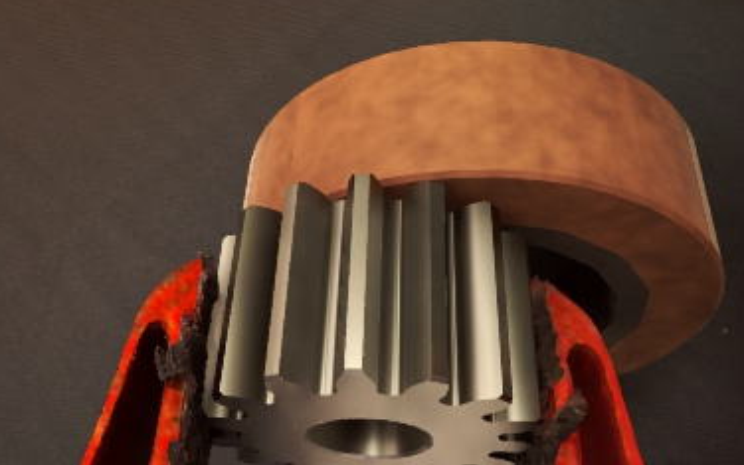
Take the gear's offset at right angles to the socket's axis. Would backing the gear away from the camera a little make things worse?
No
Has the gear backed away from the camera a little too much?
No
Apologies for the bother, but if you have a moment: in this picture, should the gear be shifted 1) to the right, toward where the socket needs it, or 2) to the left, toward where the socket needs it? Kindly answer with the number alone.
1
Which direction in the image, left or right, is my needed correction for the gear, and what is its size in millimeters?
Right, 13.9 mm
